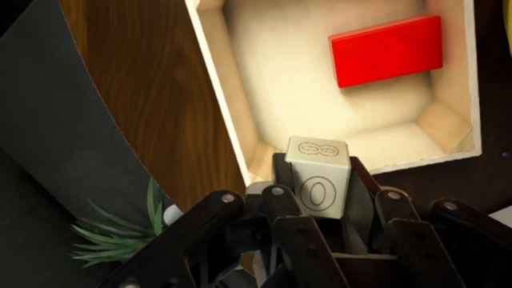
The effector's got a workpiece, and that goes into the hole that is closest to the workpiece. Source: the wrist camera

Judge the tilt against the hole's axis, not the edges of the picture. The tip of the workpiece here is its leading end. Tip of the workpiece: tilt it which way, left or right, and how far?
15° to the right
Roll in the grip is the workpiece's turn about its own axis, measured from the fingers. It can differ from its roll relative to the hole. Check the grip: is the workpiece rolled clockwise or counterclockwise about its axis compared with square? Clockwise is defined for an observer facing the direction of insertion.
Clockwise
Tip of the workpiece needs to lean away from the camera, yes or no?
No
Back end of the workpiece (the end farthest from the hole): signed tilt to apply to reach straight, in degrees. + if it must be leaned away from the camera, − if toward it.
4°
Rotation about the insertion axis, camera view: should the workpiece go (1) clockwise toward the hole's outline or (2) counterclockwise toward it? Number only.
2
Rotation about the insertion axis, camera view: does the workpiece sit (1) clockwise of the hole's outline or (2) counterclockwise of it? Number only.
1
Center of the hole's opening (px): [312, 236]
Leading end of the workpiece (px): [311, 199]
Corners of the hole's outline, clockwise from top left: [283, 223], [340, 217], [347, 253], [280, 259]
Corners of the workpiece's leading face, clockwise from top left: [285, 181], [339, 189], [342, 220], [280, 211]
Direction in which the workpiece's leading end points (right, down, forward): [-0.05, 0.90, 0.43]
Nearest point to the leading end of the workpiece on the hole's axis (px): [305, 200]
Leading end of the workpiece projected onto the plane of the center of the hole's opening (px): [317, 236]
